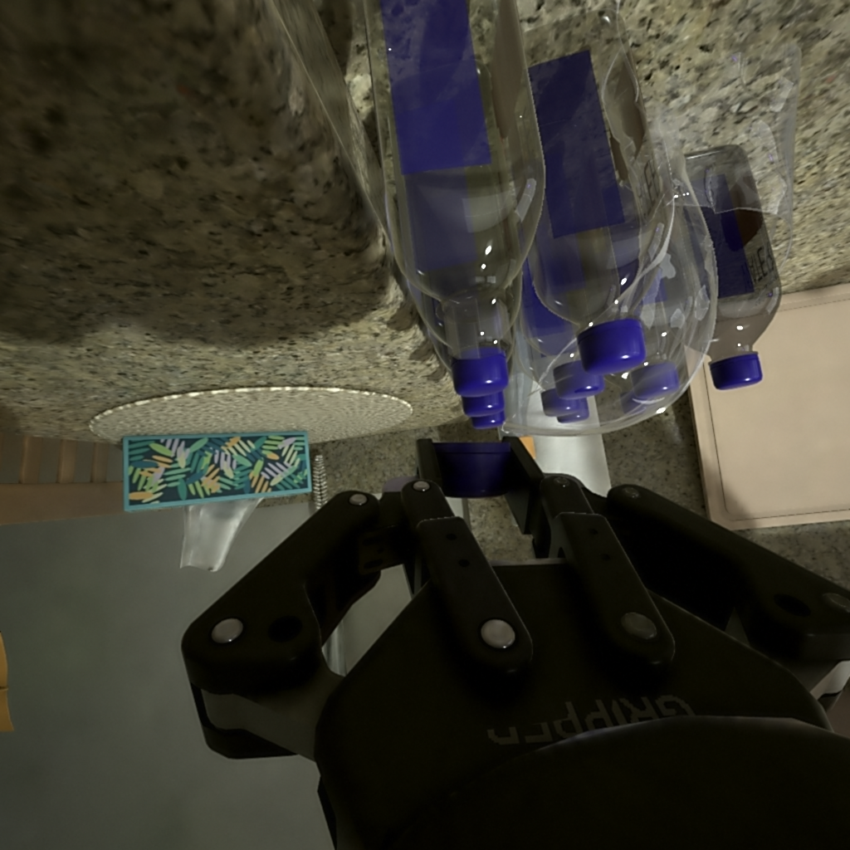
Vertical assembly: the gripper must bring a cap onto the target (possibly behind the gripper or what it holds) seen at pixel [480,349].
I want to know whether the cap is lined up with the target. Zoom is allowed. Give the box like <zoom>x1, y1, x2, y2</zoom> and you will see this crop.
<zoom>360, 300, 580, 520</zoom>
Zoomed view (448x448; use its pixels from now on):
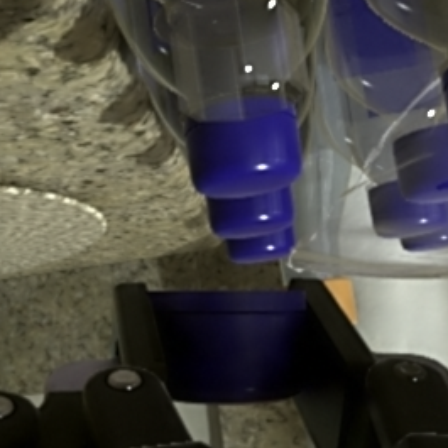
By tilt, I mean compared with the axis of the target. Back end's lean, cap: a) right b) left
b
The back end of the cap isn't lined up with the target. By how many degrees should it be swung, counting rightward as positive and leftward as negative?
+7°
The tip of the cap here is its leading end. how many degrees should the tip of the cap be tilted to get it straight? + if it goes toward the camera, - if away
-5°
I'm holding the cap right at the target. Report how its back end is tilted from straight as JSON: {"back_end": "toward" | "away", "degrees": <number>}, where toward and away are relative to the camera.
{"back_end": "away", "degrees": 5}
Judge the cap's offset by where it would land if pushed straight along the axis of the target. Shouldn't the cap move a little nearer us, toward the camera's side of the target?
No
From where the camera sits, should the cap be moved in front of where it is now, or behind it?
behind
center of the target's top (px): x=244, y=101
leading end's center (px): x=223, y=290
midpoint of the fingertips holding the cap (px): x=214, y=323
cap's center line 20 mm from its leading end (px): x=224, y=397
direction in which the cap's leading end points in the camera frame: [0.00, -1.00, 0.04]
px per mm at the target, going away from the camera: 1.6
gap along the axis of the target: 36.9 mm
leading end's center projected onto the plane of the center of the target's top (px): x=198, y=104
